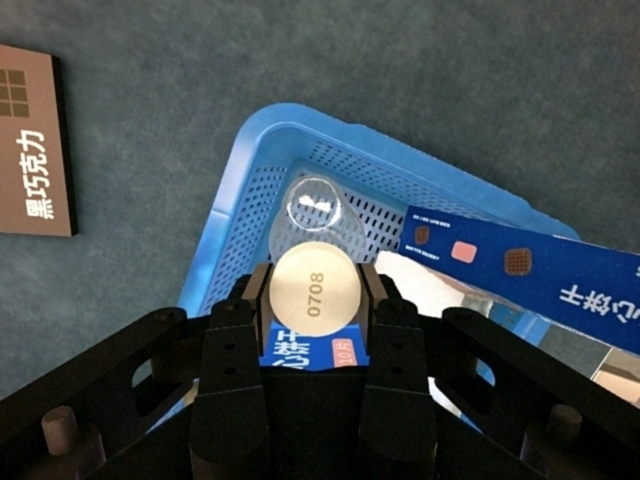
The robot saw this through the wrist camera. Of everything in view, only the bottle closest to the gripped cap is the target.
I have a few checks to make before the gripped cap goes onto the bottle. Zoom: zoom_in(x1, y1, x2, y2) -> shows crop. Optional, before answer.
zoom_in(260, 200, 400, 340)
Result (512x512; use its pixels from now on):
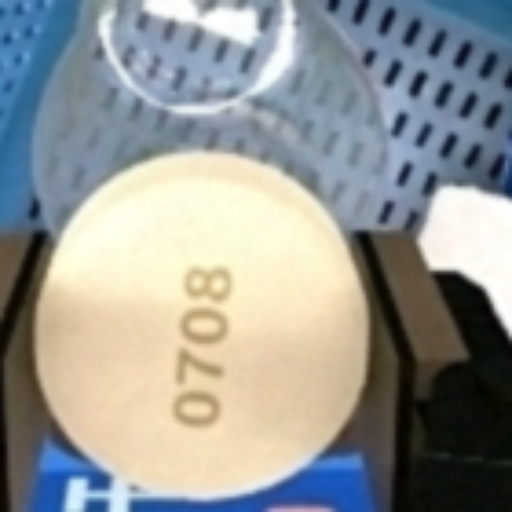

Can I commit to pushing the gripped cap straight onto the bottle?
Not yet. Tilt the gripped cap's tail end 4.1 degrees farther from the camera, pivoting on its leading end. Move the gripped cap 2.3 mm right and 2.9 mm farther from the camera. Then push it straight on.
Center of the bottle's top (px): [216, 229]
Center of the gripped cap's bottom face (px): [202, 298]
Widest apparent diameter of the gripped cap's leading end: 305 px
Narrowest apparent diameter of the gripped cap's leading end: 290 px
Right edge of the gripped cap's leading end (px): [354, 290]
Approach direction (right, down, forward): [-0.02, -0.27, 0.96]
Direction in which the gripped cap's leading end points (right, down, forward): [-0.02, -0.20, 0.98]
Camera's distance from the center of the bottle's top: 18.9 cm
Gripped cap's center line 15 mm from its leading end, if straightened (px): [203, 352]
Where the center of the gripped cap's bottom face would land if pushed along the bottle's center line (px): [199, 210]
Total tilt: 4.1 degrees
